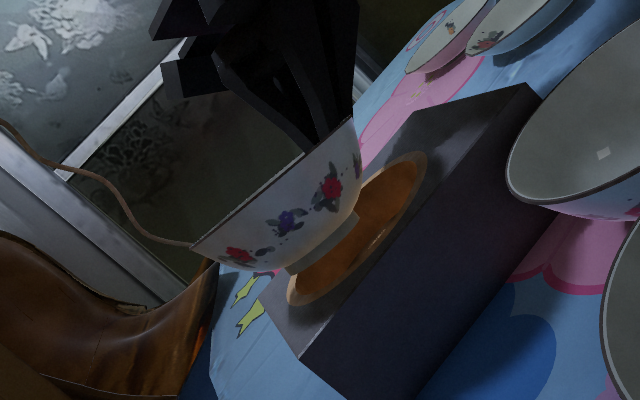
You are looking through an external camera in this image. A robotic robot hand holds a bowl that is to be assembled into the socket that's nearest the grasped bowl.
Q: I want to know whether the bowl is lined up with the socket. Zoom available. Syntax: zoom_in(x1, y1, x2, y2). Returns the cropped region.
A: zoom_in(150, 50, 500, 400)
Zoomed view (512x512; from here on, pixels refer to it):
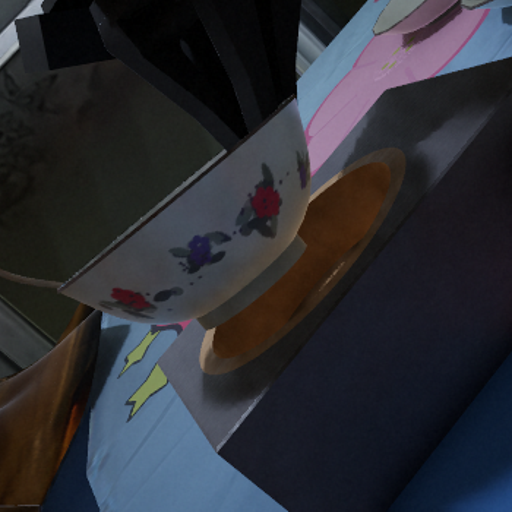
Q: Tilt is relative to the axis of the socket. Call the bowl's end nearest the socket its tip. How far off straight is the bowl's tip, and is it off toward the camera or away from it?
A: 6°, toward the camera
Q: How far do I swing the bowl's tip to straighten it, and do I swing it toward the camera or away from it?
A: 6°, away from the camera
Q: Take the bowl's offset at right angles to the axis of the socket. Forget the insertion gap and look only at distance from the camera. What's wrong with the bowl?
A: Too close to the camera.
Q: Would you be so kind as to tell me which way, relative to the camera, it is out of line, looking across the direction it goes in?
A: Toward the camera
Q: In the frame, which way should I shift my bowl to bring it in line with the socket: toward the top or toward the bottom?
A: top
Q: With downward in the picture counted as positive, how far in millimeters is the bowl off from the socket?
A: +15.3 mm
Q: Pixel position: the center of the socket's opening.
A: [297, 257]
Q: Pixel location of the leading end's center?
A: [255, 286]
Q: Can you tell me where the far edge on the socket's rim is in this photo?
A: [273, 239]
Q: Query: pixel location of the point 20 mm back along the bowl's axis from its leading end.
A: [212, 235]
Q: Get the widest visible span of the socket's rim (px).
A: 256
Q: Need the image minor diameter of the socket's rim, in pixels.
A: 69
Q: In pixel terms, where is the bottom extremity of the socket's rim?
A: [214, 352]
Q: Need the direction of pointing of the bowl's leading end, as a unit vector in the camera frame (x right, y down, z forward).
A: [0.64, 0.77, 0.09]
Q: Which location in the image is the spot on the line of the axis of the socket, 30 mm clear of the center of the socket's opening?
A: [226, 193]
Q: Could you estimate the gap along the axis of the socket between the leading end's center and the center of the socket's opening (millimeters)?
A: 5.8
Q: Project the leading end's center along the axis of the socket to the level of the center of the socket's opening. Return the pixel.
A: [269, 298]
